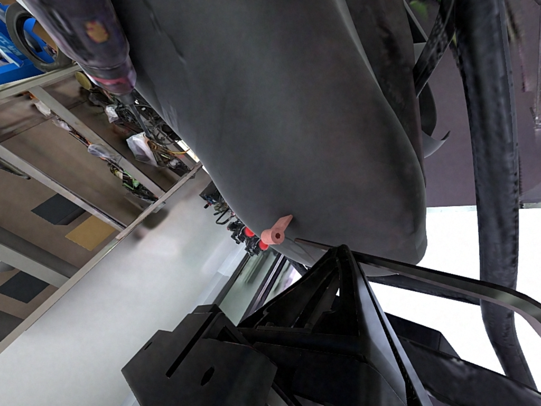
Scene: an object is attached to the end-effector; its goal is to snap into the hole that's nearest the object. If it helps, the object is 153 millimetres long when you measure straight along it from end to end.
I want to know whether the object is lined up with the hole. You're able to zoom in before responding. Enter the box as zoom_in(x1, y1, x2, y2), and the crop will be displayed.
zoom_in(250, 200, 350, 300)
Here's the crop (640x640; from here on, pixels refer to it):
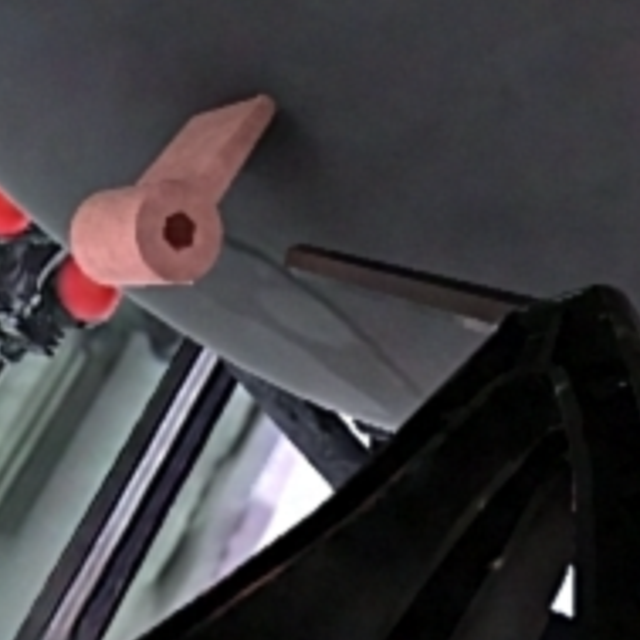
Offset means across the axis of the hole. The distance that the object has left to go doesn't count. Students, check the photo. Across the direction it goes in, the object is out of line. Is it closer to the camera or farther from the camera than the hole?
Farther
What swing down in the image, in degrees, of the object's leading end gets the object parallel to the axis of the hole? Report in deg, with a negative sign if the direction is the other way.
6.9
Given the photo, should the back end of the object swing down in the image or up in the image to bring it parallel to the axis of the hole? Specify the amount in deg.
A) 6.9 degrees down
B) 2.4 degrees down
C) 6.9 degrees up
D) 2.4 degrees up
C
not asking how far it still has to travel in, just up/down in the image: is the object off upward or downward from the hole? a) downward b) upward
a
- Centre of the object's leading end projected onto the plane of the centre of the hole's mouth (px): (292, 259)
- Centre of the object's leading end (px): (298, 259)
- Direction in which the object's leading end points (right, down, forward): [-0.27, 0.09, 0.96]
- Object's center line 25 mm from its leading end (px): (367, 278)
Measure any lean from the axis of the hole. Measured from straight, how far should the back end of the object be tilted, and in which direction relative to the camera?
13.7°, away from the camera
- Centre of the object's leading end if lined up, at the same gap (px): (184, 230)
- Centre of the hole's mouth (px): (179, 231)
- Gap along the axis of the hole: 1.7 mm
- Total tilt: 15.4 degrees
